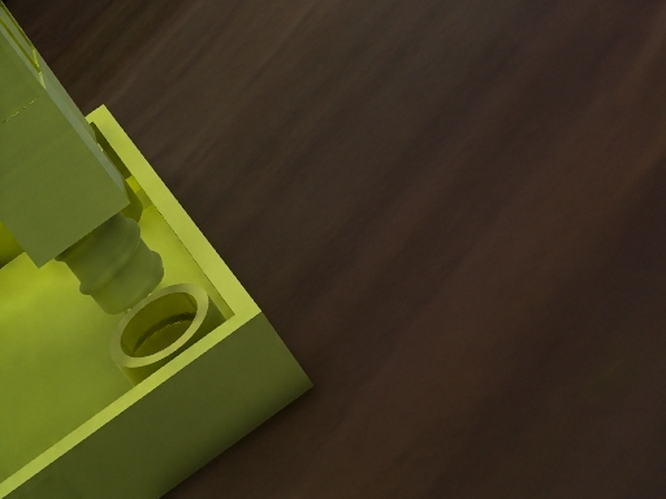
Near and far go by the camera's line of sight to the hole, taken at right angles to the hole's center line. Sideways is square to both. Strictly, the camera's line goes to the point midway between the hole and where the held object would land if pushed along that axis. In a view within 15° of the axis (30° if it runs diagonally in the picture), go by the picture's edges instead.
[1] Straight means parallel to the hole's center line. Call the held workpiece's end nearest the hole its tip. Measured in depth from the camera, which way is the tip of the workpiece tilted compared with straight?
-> Toward the camera
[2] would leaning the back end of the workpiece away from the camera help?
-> no
